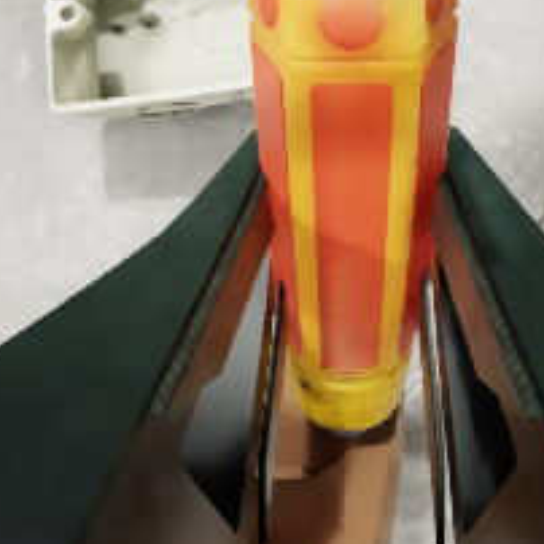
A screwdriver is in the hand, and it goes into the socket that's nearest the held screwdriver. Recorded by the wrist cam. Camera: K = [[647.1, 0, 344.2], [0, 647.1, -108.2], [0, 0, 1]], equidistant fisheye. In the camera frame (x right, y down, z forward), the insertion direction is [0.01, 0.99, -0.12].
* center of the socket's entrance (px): (284, 436)
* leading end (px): (348, 417)
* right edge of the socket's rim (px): (352, 435)
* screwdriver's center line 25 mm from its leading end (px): (348, 359)
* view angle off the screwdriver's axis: 27 degrees
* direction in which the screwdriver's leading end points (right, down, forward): [0.00, 0.96, 0.29]
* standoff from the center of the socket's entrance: 2.8 mm
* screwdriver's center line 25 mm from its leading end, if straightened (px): (347, 322)
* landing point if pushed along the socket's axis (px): (348, 427)

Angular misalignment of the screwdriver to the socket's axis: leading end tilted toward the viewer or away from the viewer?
away

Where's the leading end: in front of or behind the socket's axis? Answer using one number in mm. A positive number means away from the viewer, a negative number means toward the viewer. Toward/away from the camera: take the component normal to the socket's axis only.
2.7

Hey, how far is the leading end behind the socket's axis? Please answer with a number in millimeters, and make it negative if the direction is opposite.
2.7

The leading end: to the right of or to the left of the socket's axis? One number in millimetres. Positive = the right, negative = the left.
13.0

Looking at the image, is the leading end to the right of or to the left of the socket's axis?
right
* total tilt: 24 degrees
